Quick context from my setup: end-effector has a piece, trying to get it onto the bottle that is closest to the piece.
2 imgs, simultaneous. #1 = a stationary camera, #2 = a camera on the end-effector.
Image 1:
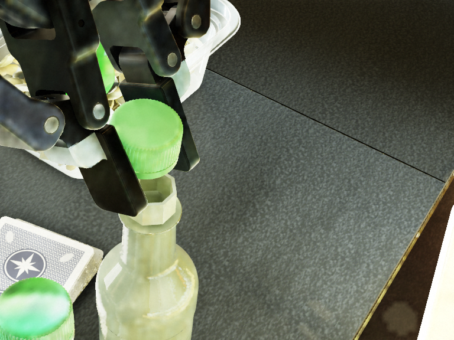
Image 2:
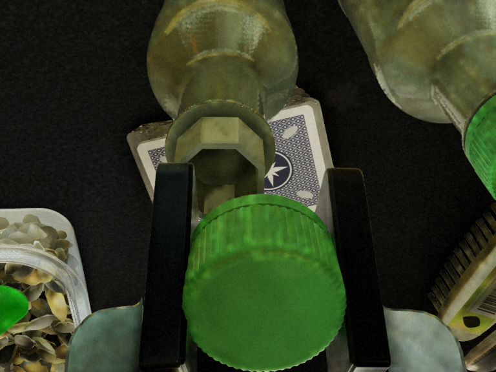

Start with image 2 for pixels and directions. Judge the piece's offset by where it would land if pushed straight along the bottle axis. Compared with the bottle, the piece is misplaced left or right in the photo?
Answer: Right
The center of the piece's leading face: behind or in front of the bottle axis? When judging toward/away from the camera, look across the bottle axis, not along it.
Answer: In front
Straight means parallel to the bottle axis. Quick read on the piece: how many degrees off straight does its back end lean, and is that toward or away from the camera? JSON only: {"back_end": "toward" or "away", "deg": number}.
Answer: {"back_end": "toward", "deg": 5}
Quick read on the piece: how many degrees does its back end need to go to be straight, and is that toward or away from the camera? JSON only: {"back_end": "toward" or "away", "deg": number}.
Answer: {"back_end": "away", "deg": 5}
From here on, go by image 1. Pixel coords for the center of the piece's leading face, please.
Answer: (143, 152)
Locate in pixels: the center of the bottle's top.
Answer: (151, 186)
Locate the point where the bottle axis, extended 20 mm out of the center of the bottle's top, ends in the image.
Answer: (152, 151)
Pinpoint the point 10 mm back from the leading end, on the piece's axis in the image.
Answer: (145, 133)
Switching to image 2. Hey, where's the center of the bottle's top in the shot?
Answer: (218, 182)
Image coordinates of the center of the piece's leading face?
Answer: (260, 257)
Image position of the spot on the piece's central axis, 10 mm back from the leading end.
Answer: (263, 292)
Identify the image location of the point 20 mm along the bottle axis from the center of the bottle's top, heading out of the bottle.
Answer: (216, 240)
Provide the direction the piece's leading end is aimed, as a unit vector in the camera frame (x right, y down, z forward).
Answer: [-0.03, -0.47, 0.88]
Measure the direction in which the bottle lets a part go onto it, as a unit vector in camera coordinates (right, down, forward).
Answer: [-0.02, -0.55, 0.83]
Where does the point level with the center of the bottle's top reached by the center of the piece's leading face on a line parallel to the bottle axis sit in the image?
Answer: (255, 175)
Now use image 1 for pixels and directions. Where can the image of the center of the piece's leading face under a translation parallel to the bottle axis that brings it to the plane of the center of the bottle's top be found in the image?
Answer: (141, 200)
